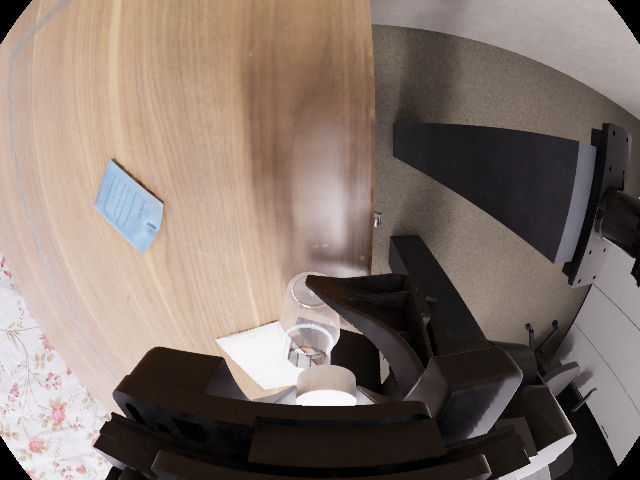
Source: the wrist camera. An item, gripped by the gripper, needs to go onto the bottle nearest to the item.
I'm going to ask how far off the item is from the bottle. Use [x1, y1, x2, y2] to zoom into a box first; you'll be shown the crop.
[250, 300, 380, 430]
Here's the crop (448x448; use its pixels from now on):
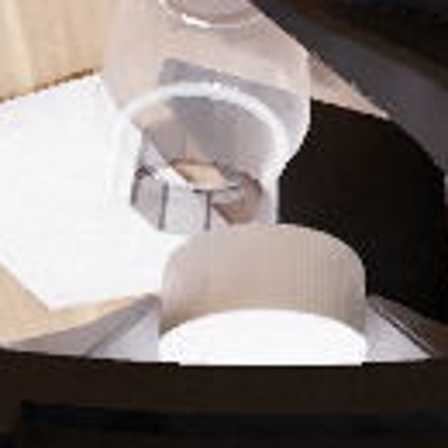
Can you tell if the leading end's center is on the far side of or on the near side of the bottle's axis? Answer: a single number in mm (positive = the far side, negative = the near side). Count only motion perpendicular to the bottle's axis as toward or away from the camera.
4.1
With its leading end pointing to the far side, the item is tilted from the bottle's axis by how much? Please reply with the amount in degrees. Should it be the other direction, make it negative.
-1.7
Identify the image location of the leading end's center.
(263, 277)
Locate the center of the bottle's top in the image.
(193, 202)
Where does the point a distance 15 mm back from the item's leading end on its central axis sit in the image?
(262, 346)
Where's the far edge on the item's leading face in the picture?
(257, 324)
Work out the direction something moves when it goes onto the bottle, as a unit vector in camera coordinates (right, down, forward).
[0.04, -0.43, 0.90]
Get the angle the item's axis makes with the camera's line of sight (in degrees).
58.2 degrees
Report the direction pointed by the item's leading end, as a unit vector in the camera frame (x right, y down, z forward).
[0.02, -0.45, 0.89]
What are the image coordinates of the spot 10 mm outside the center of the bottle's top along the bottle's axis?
(189, 242)
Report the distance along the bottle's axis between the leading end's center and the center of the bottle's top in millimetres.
14.4 mm
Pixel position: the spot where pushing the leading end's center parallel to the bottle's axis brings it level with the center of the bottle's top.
(264, 218)
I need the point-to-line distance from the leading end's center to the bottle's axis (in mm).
14.4 mm
